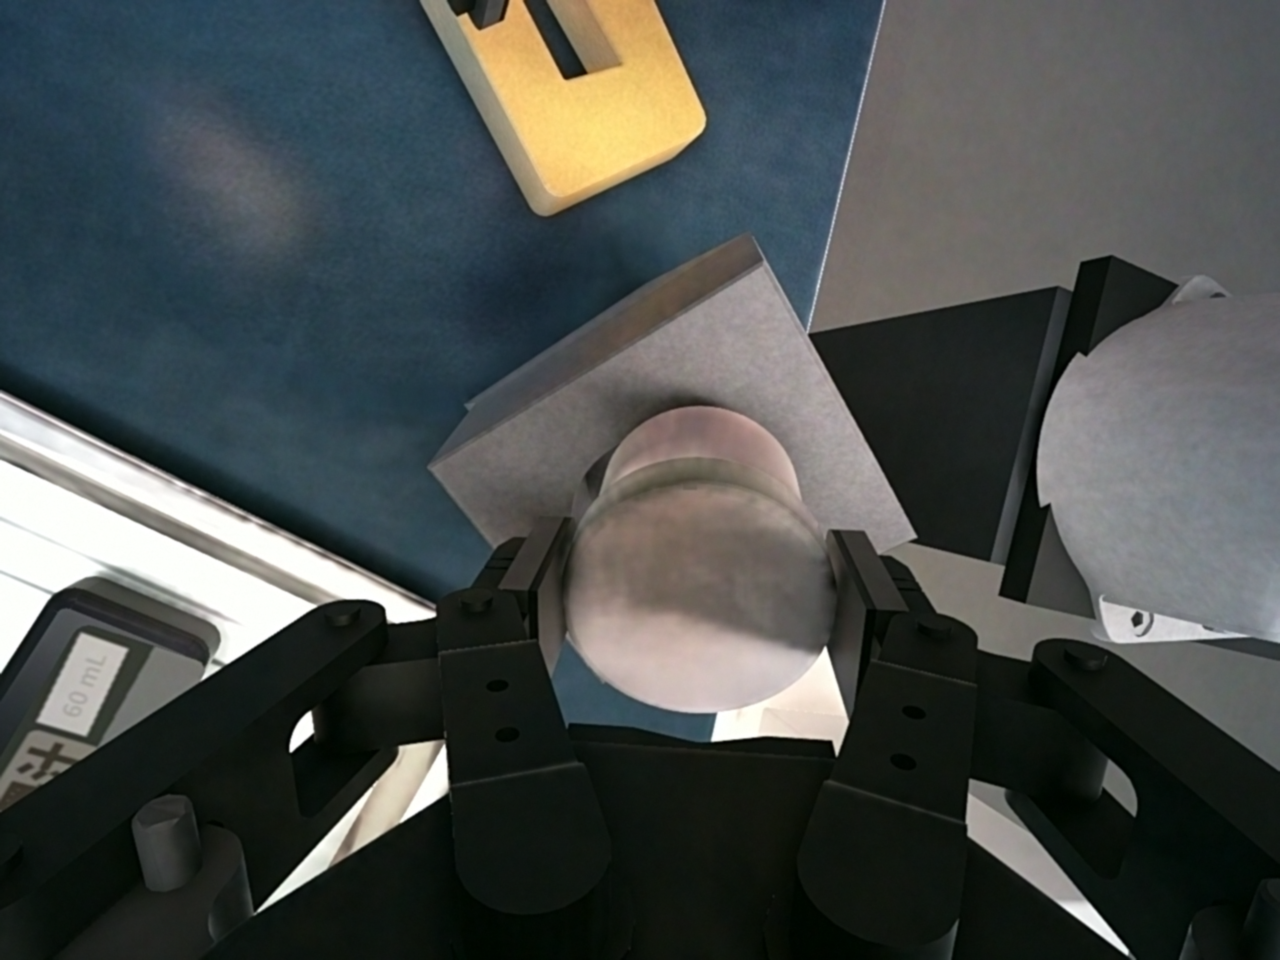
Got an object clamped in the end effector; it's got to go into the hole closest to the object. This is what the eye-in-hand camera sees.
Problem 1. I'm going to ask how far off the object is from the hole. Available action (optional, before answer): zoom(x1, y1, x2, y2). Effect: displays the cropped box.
zoom(370, 230, 910, 770)
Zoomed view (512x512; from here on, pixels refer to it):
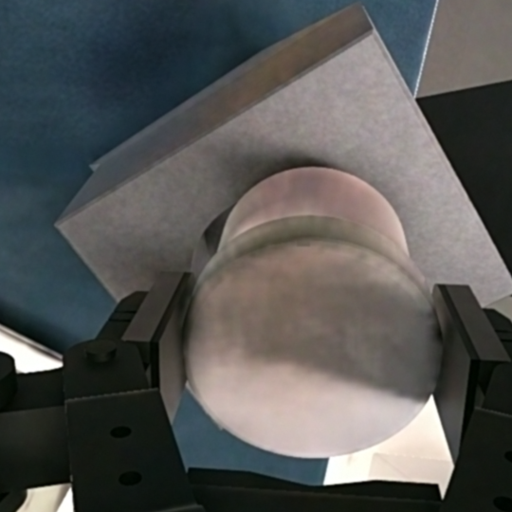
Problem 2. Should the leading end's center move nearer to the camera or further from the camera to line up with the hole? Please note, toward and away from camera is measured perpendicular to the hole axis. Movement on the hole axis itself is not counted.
further
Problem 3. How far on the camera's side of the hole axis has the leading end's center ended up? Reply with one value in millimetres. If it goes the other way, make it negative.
+14.1
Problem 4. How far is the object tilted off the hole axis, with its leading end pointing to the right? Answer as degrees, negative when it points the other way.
+1
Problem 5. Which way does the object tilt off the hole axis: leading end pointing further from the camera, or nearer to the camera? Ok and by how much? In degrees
0°
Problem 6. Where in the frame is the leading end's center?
(312, 249)
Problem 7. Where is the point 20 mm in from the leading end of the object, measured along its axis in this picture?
(311, 287)
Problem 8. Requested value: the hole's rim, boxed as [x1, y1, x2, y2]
[191, 192, 379, 357]
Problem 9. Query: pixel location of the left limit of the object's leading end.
(223, 246)
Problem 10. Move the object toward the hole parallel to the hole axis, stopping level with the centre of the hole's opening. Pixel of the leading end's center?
(312, 234)
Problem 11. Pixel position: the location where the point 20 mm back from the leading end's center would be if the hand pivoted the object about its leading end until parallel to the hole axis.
(313, 287)
